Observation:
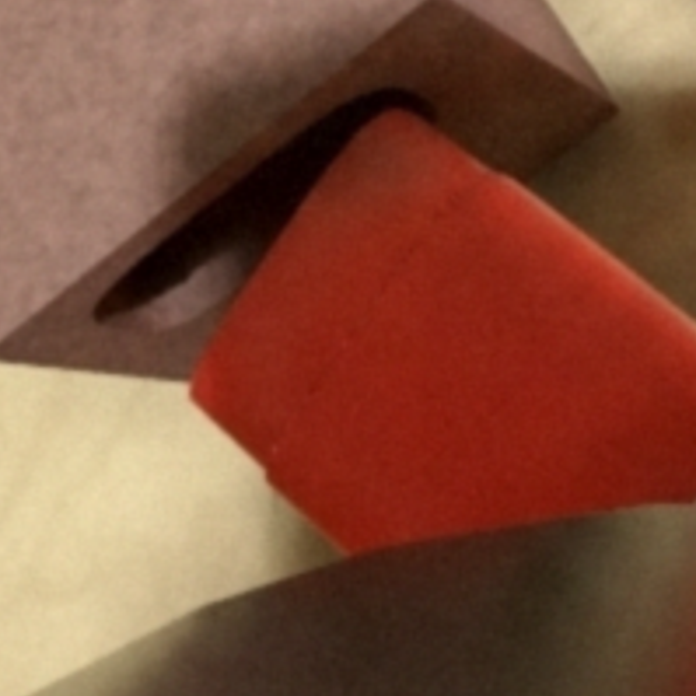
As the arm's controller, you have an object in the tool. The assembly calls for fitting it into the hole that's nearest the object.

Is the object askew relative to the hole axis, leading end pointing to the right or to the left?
Left
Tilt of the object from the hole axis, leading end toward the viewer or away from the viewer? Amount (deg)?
Away, 3°
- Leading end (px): (304, 257)
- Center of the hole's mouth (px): (266, 216)
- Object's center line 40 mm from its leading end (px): (577, 488)
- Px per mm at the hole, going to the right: 8.8
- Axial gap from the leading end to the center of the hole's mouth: 6.8 mm
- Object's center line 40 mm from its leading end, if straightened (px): (482, 572)
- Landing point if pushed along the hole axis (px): (277, 209)
